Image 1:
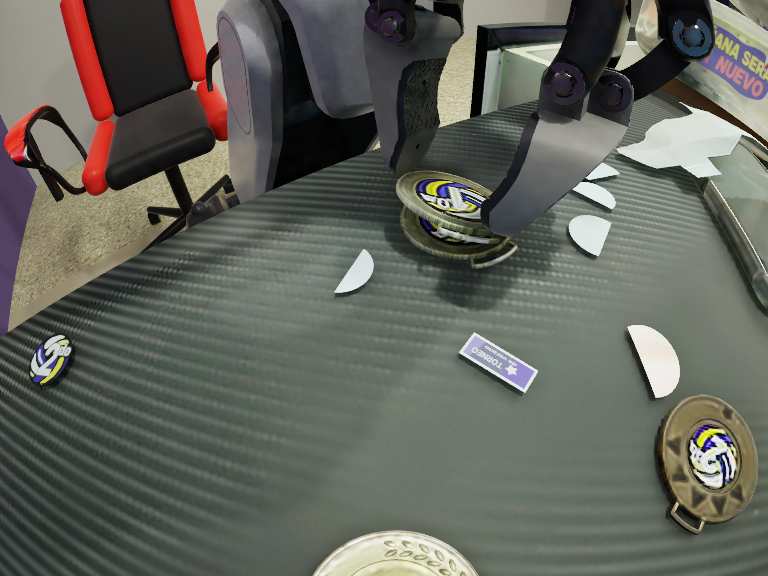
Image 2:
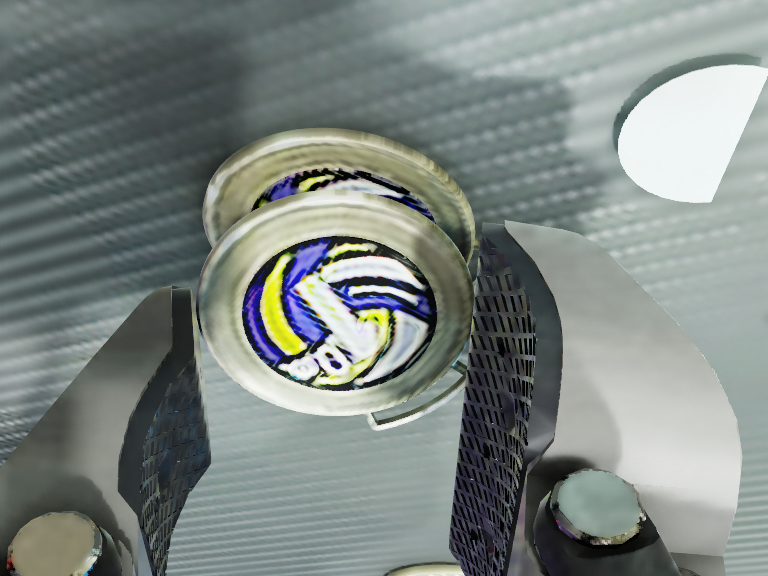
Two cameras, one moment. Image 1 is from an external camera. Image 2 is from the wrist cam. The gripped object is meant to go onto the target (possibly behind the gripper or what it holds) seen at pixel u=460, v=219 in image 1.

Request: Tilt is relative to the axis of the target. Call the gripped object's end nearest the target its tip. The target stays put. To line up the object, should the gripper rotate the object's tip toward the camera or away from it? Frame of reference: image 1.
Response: Rotate the tip 12° away from the camera.
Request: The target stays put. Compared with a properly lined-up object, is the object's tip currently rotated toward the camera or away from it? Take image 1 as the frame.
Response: The tip is rotated 12° toward the camera.
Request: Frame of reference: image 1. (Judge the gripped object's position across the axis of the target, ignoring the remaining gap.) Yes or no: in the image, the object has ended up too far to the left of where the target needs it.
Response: Yes
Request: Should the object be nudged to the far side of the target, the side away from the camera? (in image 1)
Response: Yes
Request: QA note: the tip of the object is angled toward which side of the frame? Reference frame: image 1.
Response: Left
